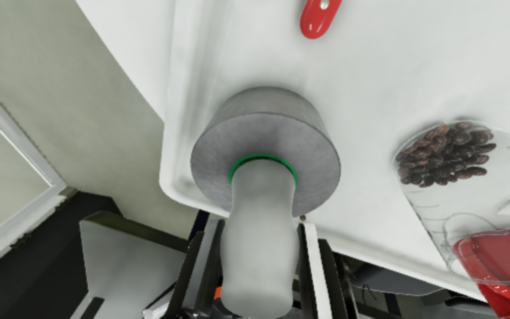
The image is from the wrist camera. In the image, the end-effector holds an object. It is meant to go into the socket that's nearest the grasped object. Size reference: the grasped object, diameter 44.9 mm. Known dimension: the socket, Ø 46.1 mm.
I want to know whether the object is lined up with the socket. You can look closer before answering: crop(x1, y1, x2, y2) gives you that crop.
crop(140, 29, 430, 319)
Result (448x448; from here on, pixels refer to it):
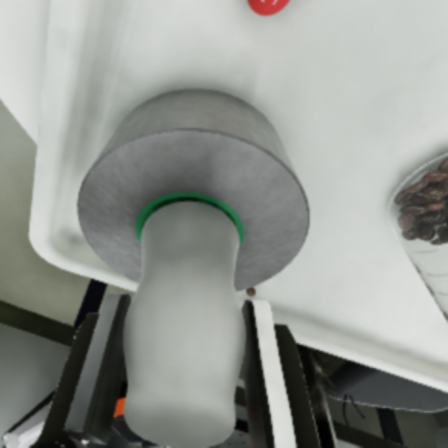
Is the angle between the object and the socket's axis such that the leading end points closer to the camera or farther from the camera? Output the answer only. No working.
farther
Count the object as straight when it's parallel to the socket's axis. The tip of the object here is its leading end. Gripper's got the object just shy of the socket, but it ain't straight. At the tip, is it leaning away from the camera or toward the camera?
Away
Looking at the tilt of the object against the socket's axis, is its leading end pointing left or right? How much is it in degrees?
left, 1 degree
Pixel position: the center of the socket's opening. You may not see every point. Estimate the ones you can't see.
(188, 235)
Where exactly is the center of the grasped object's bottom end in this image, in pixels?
(189, 241)
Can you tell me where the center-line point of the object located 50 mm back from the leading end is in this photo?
(182, 350)
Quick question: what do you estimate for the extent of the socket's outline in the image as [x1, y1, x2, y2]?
[140, 197, 238, 265]
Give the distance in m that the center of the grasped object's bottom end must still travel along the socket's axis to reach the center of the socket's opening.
0.0039 m
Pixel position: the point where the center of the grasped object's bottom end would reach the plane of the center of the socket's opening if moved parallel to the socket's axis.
(190, 235)
